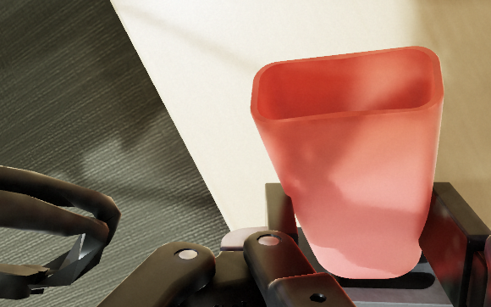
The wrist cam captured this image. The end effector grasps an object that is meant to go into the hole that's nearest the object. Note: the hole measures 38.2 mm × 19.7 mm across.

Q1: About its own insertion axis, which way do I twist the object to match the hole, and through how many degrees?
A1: Clockwise, through 3 degrees.
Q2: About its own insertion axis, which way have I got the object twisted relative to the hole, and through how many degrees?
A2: Counterclockwise, through 3 degrees.
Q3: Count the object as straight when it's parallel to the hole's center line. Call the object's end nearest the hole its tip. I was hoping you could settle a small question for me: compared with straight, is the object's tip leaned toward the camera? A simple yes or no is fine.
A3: No
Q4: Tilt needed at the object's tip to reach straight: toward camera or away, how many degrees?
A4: Toward, 20°
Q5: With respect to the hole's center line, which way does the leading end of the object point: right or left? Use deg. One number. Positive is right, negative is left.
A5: 0
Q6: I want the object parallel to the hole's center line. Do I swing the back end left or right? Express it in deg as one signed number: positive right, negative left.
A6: 0
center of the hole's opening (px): (381, 268)
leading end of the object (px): (369, 261)
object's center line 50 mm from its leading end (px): (359, 199)
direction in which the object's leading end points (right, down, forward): [0.27, 0.52, 0.81]
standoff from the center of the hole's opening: 5 mm
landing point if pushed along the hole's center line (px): (370, 269)
